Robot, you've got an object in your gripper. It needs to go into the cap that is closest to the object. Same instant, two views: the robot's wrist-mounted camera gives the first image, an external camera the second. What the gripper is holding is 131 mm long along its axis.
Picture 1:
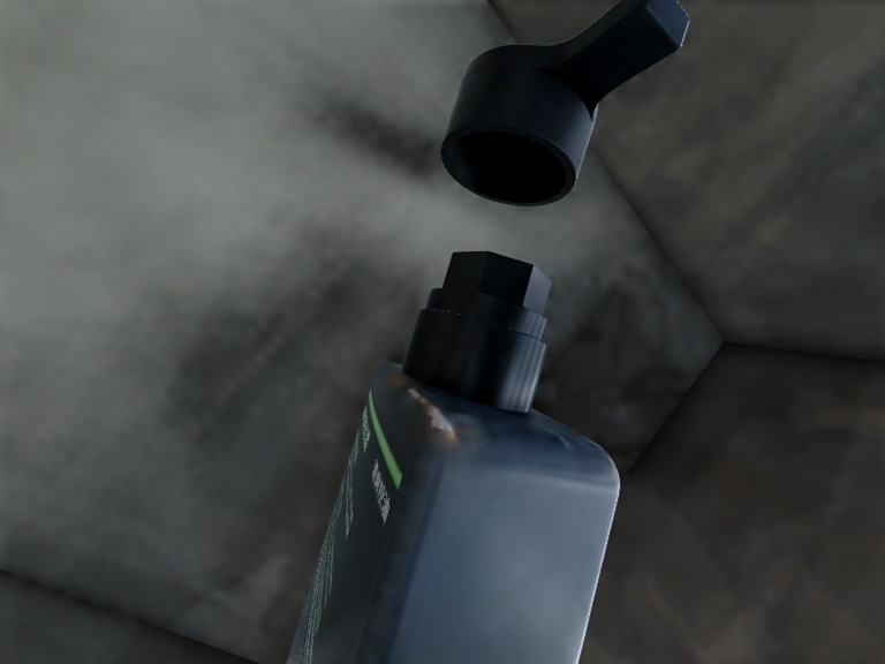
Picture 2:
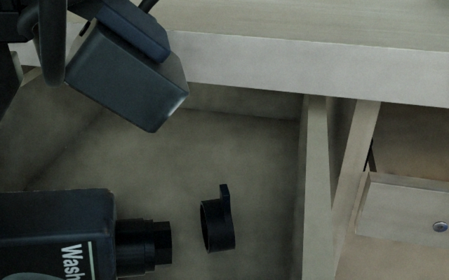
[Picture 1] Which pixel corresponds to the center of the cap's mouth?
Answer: [505, 173]
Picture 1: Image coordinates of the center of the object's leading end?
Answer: [497, 272]
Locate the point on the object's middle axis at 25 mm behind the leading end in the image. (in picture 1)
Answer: [468, 372]
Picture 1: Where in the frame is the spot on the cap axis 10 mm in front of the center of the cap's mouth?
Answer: [491, 216]
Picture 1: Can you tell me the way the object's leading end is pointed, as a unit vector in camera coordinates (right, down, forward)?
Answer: [0.28, -0.96, 0.06]
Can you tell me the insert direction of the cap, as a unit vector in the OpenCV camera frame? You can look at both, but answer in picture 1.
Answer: [0.29, -0.96, -0.03]
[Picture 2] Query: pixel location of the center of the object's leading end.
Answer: [170, 243]
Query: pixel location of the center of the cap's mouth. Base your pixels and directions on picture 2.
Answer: [204, 227]
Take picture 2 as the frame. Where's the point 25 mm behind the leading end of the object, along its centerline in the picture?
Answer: [124, 247]
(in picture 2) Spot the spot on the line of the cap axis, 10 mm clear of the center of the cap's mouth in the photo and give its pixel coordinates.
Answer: [187, 229]
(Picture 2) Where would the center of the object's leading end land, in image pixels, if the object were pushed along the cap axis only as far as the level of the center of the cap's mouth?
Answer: [206, 237]
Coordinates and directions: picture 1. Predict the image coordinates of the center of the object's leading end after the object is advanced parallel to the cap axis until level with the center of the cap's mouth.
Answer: [523, 188]
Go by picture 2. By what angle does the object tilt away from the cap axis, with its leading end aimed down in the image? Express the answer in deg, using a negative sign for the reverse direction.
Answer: 4.4
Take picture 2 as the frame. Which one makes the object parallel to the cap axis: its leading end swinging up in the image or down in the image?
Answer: up
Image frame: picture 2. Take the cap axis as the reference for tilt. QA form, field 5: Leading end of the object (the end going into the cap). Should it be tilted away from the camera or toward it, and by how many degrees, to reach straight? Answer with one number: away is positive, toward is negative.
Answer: -3.3°
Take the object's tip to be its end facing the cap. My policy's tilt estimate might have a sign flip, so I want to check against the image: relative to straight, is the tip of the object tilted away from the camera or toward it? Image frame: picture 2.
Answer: The tip is tilted away from the camera.
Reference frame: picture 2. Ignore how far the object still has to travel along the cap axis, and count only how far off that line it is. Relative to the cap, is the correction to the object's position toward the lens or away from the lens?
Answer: Away from the lens
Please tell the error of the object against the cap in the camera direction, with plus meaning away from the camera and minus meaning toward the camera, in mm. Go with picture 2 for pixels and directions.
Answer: -2.7 mm
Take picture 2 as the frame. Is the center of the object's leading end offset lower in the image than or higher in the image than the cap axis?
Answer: lower
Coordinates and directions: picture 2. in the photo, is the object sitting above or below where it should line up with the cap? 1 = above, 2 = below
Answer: 2
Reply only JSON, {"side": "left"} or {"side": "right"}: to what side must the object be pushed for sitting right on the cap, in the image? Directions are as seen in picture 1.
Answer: {"side": "left"}
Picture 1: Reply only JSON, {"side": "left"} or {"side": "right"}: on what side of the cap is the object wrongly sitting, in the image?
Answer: {"side": "right"}
